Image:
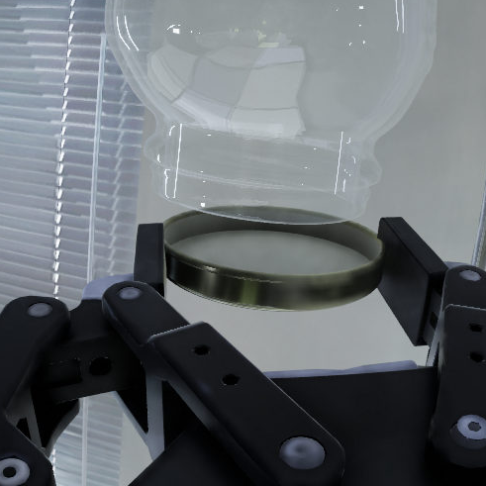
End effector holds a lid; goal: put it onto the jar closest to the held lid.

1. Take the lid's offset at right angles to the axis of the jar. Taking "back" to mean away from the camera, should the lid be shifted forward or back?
forward

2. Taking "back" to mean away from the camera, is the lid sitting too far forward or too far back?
too far back

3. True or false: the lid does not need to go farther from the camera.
True

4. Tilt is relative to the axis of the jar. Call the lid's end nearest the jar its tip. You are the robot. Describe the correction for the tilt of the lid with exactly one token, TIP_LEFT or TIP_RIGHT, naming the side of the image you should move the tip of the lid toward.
TIP_RIGHT

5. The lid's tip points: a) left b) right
a

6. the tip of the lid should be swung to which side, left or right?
right

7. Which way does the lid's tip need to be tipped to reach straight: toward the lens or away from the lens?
Away from the lens, by 2°.

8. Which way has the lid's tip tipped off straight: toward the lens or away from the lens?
Toward the lens, by 2°.

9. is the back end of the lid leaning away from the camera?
yes

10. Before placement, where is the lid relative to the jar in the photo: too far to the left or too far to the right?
It's too far to the right.

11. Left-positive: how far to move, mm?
5 mm

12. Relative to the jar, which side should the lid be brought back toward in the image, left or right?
Left
